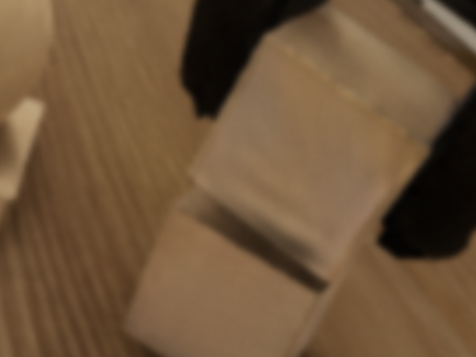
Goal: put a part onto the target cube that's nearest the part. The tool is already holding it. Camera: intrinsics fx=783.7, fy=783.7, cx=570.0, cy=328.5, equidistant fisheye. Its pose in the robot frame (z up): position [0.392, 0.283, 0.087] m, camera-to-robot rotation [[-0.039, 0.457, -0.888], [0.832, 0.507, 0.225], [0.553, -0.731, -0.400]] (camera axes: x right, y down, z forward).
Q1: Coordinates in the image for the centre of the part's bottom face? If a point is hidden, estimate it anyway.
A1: (287, 196)
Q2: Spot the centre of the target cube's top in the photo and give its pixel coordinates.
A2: (275, 219)
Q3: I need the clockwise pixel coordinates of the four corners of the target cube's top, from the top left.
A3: (169, 202), (240, 155), (368, 234), (321, 296)
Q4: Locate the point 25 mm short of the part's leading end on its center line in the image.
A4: (361, 84)
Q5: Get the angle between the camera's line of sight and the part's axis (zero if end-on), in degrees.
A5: 60°
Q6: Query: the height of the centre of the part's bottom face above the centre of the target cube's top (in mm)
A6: 5 mm
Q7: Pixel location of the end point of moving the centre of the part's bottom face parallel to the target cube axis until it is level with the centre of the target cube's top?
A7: (276, 220)
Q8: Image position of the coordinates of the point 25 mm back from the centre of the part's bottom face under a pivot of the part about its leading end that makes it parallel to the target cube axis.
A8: (351, 74)
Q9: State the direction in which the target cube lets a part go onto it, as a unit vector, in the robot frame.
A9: [0.00, 0.00, -1.00]
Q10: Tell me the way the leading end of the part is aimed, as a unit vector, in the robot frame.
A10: [-0.06, -0.10, -0.99]
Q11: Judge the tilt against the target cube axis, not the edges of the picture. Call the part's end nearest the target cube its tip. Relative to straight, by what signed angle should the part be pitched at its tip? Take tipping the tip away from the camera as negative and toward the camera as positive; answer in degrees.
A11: +4°
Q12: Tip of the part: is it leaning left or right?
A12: Left.
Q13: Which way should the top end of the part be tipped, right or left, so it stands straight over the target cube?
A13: It should be tipped left.
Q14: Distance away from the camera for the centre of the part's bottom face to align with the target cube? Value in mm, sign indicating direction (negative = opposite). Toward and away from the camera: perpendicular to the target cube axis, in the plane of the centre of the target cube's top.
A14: 0
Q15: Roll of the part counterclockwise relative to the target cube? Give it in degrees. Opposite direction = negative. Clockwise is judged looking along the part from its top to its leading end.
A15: +1
